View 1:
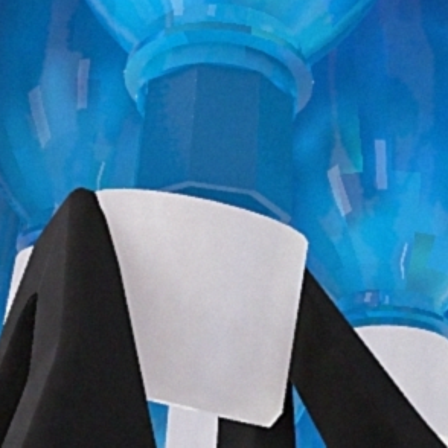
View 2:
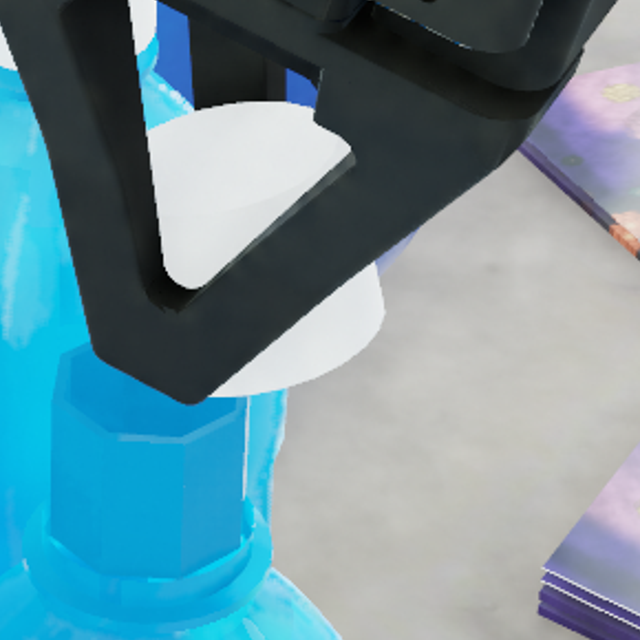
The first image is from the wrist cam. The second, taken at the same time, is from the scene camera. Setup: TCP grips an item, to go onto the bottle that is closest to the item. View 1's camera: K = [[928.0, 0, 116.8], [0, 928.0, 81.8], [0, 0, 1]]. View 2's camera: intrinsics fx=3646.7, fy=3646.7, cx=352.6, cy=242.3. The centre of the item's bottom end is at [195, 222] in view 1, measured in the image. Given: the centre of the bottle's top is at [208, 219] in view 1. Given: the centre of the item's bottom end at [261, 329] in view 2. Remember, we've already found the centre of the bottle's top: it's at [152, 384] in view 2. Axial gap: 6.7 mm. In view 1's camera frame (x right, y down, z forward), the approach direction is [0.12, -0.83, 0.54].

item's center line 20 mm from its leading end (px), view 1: [167, 370]
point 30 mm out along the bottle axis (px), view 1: [194, 420]
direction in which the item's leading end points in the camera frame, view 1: [0.22, -0.92, 0.32]
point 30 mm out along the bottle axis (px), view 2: [158, 177]
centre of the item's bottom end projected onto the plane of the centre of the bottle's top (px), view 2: [258, 374]
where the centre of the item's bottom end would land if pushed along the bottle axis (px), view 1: [199, 179]
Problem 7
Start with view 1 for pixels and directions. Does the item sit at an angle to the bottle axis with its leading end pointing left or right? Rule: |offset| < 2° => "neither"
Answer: right
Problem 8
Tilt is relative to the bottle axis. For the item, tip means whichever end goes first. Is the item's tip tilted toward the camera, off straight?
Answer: Yes.
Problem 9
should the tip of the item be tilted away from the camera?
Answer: yes
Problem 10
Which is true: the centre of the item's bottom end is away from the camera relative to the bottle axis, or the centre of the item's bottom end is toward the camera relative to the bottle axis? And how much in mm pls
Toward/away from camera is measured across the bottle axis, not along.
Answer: toward, 13 mm
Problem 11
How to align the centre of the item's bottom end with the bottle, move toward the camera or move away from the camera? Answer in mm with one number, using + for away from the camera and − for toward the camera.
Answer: 13
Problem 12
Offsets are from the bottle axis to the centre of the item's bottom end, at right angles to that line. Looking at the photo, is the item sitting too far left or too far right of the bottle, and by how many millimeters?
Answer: Too far left, 2 mm
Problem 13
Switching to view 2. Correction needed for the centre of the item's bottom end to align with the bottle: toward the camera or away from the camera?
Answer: toward
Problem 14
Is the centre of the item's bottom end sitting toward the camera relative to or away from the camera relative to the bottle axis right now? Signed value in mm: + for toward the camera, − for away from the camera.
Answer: -3
